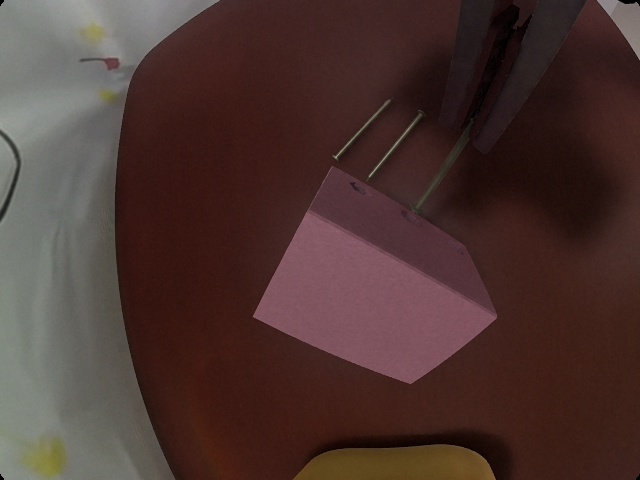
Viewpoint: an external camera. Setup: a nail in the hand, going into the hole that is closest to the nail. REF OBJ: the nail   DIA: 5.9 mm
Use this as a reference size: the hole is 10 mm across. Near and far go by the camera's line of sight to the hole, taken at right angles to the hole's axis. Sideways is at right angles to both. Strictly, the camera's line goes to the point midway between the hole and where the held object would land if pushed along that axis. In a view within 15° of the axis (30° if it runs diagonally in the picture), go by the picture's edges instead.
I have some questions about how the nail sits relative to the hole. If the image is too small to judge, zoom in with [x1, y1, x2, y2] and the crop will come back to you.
[370, 140, 480, 250]
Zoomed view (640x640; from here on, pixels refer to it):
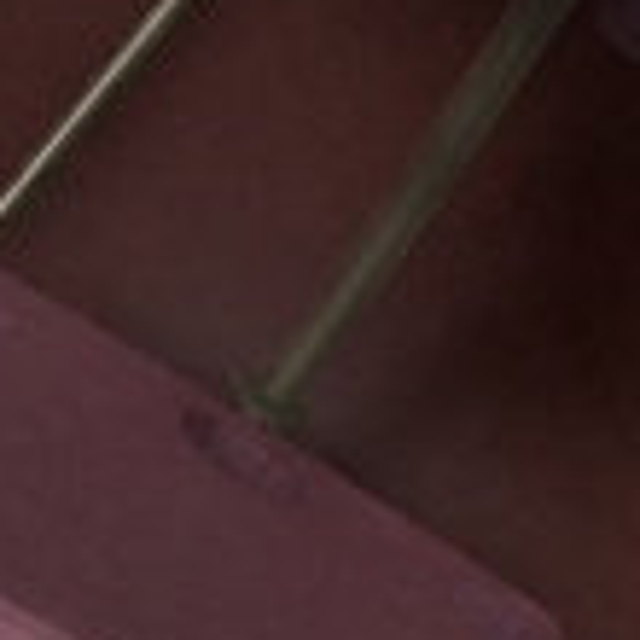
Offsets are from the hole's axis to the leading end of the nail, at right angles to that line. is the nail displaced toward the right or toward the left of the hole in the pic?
toward the left
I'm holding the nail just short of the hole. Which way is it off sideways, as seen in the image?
Left.
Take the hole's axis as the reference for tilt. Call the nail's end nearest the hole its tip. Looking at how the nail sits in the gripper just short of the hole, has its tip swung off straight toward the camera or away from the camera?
Its tip has swung 11° away from the camera.
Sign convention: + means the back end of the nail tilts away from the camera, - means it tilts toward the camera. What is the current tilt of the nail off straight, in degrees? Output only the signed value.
-11
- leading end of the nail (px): (268,405)
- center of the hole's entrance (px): (242,459)
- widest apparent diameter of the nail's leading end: 88 px
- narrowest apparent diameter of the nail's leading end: 38 px
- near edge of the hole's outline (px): (229,477)
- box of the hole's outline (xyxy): [180, 410, 302, 509]
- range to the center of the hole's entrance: 10.7 cm
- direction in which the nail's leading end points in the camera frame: [-0.34, 0.67, 0.66]
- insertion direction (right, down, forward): [-0.44, 0.73, 0.52]
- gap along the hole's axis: 3.6 mm
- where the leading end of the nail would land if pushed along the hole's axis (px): (238,446)
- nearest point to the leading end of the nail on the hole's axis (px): (273,417)
